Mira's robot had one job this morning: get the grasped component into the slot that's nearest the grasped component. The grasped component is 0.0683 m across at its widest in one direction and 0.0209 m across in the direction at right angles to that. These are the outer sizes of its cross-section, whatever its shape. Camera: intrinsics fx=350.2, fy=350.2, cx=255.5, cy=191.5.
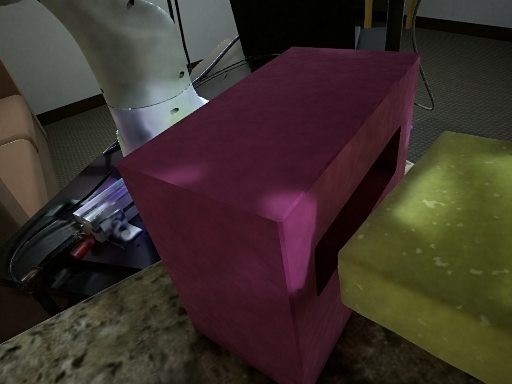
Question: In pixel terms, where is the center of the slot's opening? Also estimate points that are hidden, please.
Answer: (364, 200)

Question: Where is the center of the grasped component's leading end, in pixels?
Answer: (395, 206)

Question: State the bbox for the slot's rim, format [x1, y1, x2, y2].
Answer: [313, 123, 401, 299]

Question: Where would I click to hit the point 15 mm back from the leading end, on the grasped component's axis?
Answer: (447, 223)

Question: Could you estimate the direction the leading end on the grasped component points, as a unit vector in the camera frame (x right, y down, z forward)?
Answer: [-0.72, -0.29, 0.63]

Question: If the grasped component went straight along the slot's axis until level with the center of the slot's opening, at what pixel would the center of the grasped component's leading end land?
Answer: (364, 197)

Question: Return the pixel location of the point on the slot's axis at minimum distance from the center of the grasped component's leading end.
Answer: (395, 209)

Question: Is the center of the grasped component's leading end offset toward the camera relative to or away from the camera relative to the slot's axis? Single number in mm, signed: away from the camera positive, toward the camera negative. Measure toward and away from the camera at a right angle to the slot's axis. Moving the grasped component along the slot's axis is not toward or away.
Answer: -1.6

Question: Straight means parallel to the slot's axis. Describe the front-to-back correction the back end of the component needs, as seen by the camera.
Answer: Leaning away from the camera

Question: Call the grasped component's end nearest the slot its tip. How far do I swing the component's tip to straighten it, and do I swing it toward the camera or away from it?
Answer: 8°, toward the camera

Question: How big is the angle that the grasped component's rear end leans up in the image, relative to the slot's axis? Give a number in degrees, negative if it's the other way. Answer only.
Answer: -3

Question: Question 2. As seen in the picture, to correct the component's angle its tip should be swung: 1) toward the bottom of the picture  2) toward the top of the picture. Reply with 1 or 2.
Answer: 1
